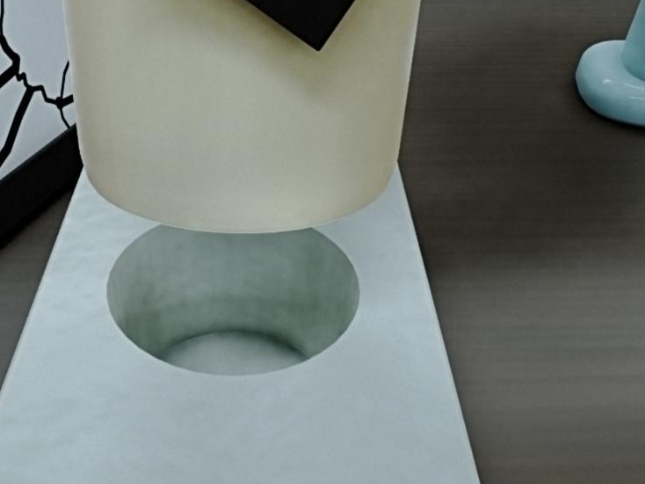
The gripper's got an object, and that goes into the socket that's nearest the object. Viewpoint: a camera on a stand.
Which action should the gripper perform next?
Tilt the object's top 10° to the near side, pivoting on its bottom. Move the object 0.9 mm left and 7.7 mm to the far side. Then guide it straight in.
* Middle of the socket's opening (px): (233, 281)
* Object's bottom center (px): (239, 169)
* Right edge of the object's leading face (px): (387, 171)
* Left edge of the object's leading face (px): (89, 167)
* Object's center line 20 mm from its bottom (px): (240, 42)
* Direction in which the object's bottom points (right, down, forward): [-0.02, 0.84, 0.55]
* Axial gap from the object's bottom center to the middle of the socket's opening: 30.8 mm
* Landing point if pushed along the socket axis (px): (237, 307)
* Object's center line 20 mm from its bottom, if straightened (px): (240, 50)
